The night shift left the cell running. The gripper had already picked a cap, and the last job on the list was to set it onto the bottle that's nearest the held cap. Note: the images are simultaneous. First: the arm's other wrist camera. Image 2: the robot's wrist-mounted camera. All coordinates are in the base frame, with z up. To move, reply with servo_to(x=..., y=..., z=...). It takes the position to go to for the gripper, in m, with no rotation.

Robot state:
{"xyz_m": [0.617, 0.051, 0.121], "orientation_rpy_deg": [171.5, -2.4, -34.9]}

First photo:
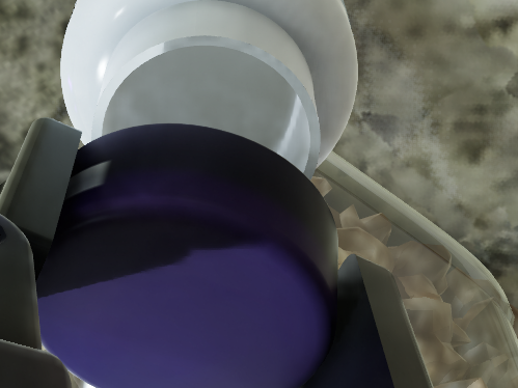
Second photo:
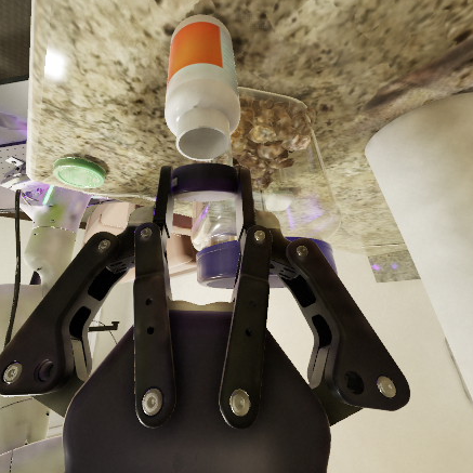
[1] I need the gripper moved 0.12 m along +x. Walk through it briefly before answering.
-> Now at [0.617, 0.051, 0.121]
Move by [0.120, 0.000, 0.000]
x: 0.617 + 0.120 = 0.737
y: 0.051 + 0.000 = 0.051
z: 0.121 + 0.000 = 0.121
Answer: servo_to(x=0.737, y=0.051, z=0.121)

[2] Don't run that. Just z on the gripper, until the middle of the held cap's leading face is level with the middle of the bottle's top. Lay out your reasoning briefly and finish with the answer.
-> Now at [0.617, 0.051, 0.121]
Move by [0.000, 0.000, -0.017]
x: 0.617 + 0.000 = 0.617
y: 0.051 + 0.000 = 0.051
z: 0.121 - 0.017 = 0.104
Answer: servo_to(x=0.617, y=0.051, z=0.104)
